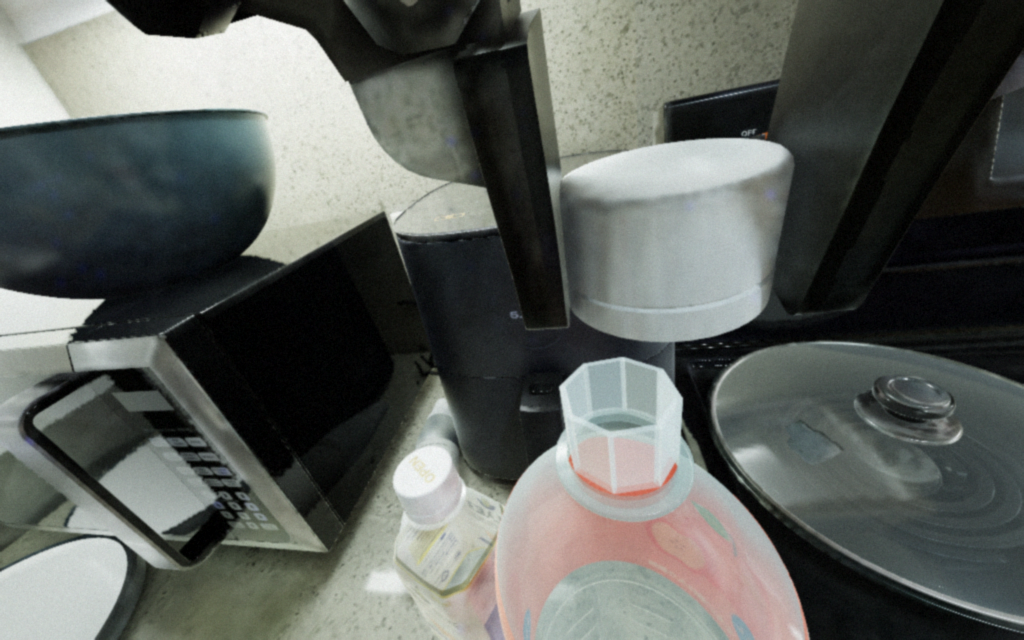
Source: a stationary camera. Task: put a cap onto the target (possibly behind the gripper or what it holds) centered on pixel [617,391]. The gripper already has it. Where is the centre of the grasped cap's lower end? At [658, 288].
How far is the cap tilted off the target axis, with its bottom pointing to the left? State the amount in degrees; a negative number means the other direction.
-1

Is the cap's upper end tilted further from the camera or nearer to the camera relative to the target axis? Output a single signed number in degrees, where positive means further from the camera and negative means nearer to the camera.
-4

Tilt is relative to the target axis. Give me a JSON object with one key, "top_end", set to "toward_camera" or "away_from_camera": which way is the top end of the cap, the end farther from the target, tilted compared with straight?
{"top_end": "toward_camera"}

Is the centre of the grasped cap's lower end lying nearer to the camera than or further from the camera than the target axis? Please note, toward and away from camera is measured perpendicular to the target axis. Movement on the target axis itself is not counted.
Nearer
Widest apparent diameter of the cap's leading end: 201 px
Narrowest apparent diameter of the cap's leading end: 95 px
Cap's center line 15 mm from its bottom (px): [659, 200]
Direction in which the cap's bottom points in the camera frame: [0.22, 0.82, 0.53]
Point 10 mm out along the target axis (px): [615, 354]
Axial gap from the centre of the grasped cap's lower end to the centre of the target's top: 25.9 mm
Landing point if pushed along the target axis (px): [657, 401]
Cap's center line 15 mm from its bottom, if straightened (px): [660, 198]
